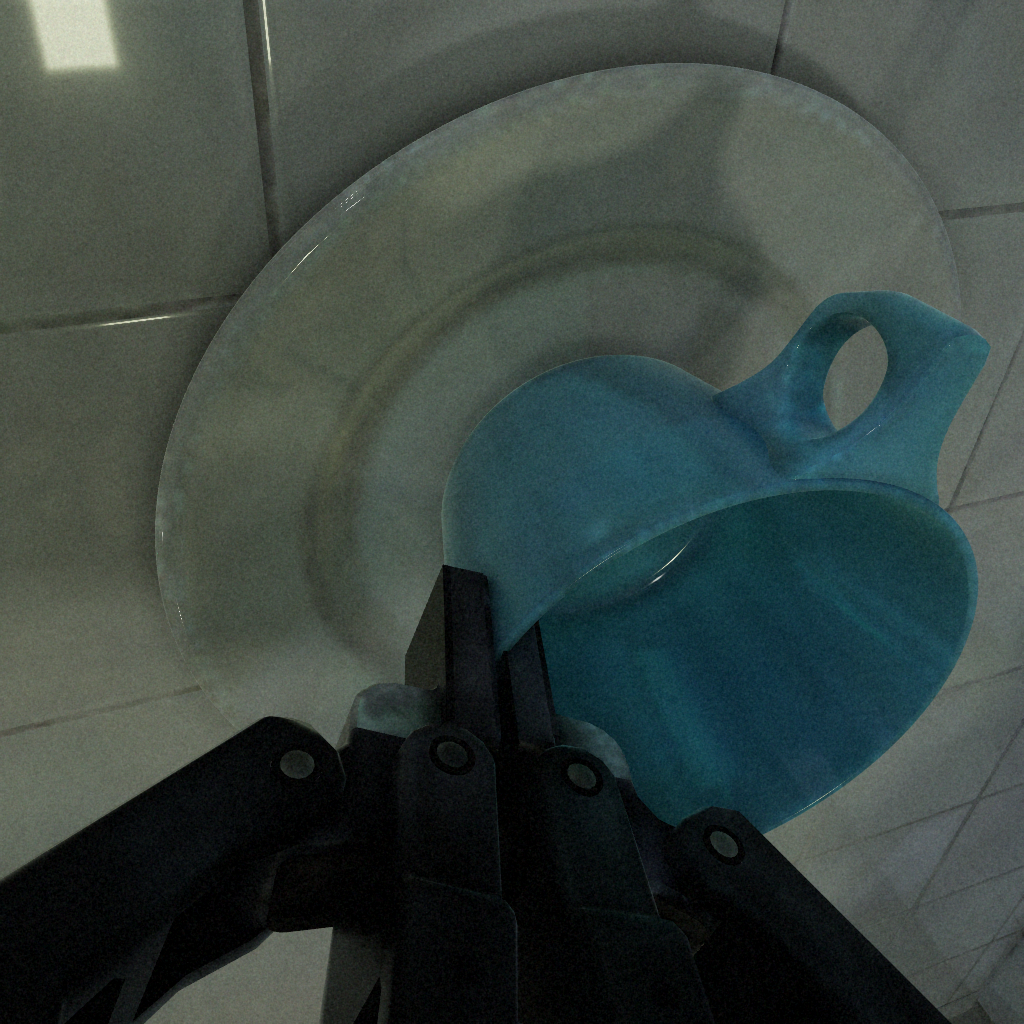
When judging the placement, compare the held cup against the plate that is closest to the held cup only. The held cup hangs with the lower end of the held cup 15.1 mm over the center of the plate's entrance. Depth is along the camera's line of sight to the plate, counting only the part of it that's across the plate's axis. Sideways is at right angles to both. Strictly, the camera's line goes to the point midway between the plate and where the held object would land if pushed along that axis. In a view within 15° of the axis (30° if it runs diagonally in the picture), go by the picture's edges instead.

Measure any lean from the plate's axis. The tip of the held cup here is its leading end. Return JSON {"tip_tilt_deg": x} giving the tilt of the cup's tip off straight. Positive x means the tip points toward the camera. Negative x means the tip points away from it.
{"tip_tilt_deg": -3}
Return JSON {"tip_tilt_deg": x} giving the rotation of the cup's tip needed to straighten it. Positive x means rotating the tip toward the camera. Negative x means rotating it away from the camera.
{"tip_tilt_deg": 3}
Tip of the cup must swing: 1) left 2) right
1
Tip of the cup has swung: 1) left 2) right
2
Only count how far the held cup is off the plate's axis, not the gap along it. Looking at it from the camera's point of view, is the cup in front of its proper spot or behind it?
front
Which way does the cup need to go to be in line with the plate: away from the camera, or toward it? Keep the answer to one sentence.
It needs to go away from the camera.
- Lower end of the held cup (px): [589, 487]
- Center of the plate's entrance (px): [603, 513]
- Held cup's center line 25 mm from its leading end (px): [634, 558]
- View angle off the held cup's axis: 43°
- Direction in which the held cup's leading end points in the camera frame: [-0.31, -0.59, 0.75]
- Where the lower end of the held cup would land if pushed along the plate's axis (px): [562, 449]
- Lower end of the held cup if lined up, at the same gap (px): [630, 551]
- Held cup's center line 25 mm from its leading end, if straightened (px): [640, 559]
